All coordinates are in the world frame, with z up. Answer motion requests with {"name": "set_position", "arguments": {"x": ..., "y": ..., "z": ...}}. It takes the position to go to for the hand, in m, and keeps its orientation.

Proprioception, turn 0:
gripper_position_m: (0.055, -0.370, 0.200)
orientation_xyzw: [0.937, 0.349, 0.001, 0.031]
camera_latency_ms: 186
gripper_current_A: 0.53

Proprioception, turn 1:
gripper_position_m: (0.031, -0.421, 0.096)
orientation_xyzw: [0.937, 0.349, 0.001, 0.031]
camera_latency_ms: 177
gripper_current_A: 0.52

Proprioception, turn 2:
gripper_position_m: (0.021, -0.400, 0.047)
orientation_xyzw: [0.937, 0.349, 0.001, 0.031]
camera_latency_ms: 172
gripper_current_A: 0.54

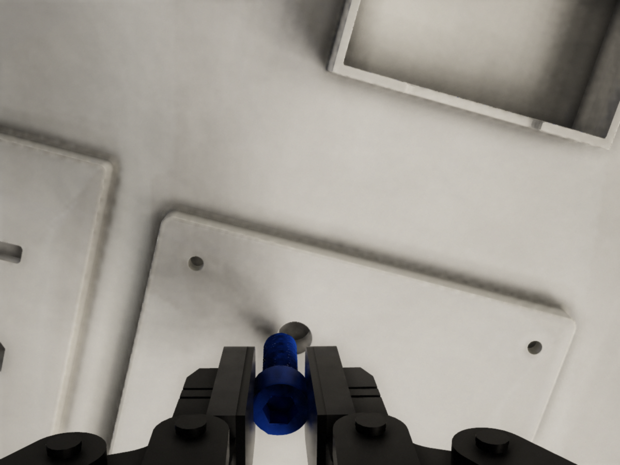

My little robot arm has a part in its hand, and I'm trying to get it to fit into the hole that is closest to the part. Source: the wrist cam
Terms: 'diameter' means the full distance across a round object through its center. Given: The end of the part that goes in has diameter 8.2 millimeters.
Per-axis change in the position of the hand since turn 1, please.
(-0.010, 0.021, -0.049)
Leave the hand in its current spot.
{"name": "set_position", "arguments": {"x": 0.021, "y": -0.400, "z": 0.047}}
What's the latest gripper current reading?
0.54 A
